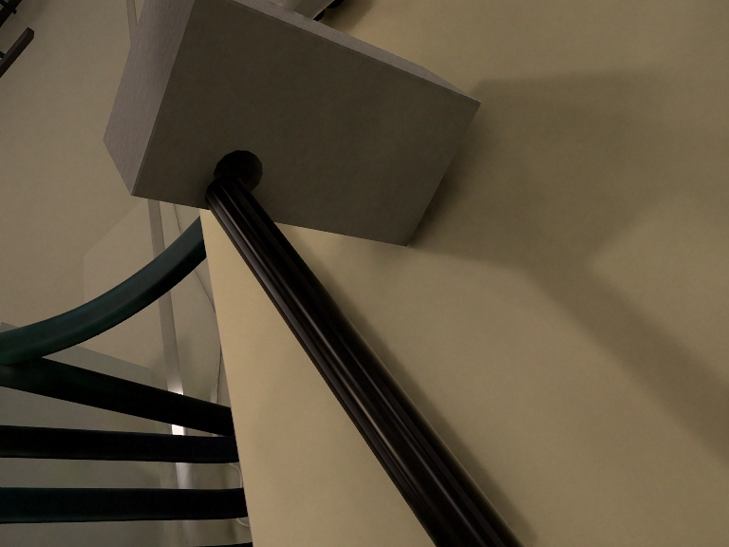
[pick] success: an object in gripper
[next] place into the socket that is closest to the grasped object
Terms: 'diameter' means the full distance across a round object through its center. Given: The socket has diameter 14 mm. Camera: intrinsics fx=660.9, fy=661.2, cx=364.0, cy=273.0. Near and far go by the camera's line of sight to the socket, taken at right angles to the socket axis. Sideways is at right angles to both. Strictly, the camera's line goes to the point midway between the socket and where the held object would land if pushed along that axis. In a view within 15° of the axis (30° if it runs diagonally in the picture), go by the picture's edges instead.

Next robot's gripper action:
Tilt the object's back end 3 deg towards the camera, pivoting on its leading end. Shift the object 6.1 mm right and 2.2 mm towards the camera. Then guide it straight in.
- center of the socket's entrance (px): (238, 173)
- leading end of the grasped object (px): (225, 194)
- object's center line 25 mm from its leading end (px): (261, 244)
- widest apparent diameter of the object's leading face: 43 px
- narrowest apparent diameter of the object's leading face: 35 px
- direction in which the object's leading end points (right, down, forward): [-0.50, -0.57, 0.65]

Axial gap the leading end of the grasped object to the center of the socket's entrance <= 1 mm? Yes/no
yes
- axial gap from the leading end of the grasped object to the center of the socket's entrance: 0.9 mm
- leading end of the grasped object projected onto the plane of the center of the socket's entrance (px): (224, 192)
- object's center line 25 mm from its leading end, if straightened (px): (259, 241)
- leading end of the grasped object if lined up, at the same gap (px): (239, 175)
